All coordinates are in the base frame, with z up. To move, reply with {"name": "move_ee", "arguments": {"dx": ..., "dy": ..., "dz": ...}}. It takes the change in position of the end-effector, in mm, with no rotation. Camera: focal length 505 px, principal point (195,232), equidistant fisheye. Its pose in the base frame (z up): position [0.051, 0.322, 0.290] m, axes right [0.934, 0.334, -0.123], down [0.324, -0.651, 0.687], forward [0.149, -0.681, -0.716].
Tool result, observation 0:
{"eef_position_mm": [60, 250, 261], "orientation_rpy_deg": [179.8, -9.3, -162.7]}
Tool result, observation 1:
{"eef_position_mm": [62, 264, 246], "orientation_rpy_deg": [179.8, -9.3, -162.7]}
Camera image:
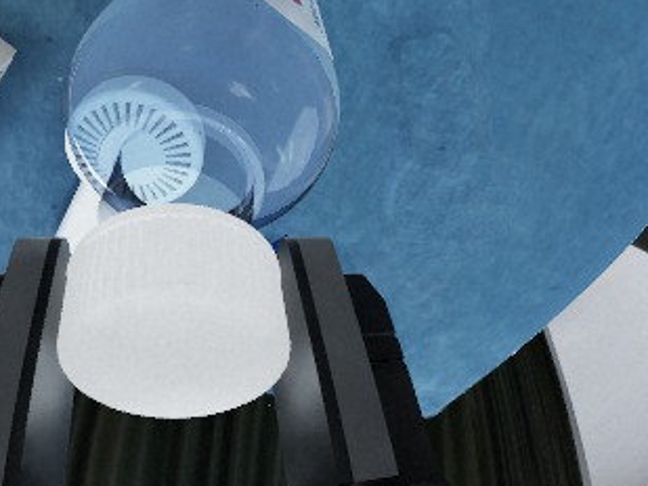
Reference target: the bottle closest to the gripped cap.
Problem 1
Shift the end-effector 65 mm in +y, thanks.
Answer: {"name": "move_ee", "arguments": {"dx": 0, "dy": 65, "dz": 0}}
